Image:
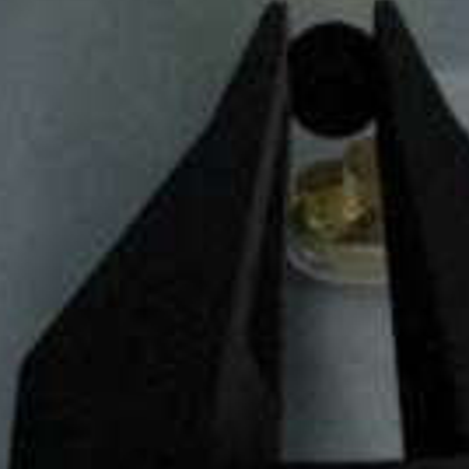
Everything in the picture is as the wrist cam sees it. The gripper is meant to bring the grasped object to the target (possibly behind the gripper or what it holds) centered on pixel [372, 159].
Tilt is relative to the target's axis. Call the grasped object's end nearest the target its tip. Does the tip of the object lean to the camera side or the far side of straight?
It leans to the camera side, by 12°.
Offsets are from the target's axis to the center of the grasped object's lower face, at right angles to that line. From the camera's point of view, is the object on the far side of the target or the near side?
The near side
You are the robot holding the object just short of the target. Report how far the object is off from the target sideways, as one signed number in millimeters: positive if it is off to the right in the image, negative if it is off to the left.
-7 mm
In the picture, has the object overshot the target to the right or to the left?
It has overshot to the left.
